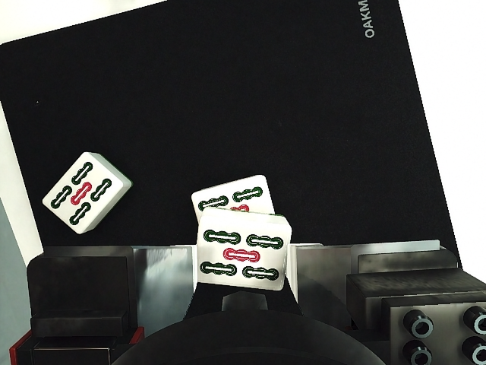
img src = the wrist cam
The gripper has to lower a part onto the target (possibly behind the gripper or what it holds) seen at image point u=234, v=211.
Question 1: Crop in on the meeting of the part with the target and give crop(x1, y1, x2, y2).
crop(110, 100, 340, 330)
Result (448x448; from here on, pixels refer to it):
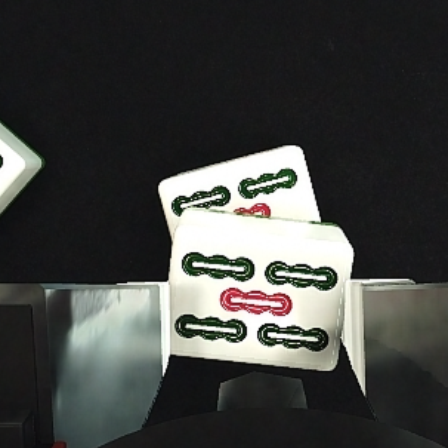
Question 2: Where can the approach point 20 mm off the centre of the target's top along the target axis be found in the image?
x=241, y=226
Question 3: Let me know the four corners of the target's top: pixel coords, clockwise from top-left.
x=157, y=180, x=302, y=145, x=328, y=254, x=184, y=289
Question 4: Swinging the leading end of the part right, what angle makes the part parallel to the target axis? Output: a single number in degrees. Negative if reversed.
1
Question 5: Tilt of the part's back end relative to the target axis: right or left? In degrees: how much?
1 degree right
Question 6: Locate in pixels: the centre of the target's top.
x=243, y=217
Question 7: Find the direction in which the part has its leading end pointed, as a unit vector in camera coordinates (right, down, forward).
[-0.02, -0.15, 0.99]
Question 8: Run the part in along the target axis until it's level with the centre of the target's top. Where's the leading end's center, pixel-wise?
x=255, y=265
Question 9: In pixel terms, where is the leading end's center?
x=255, y=272
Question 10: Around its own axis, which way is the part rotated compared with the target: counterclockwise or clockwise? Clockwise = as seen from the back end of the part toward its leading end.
Clockwise
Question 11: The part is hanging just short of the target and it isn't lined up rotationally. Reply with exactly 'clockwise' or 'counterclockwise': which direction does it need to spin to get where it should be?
counterclockwise
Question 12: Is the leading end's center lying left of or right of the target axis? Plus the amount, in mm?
3.6 mm right
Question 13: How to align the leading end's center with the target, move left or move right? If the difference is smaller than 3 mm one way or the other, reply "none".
Left
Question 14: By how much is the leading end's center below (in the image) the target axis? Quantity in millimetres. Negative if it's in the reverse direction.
14.1
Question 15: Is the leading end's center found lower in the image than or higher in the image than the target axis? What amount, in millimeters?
14.1 mm lower
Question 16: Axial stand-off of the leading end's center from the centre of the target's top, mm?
Can't tell exactly when looking along the axis: about 4 to 22 mm. A look from the side would settle it.
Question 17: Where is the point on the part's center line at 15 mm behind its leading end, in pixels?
x=256, y=292
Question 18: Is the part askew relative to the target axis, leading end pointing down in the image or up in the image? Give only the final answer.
Up
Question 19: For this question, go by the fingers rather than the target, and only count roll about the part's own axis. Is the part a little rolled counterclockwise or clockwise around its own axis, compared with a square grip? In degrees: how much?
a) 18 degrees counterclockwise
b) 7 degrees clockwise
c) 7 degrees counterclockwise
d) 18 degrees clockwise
b
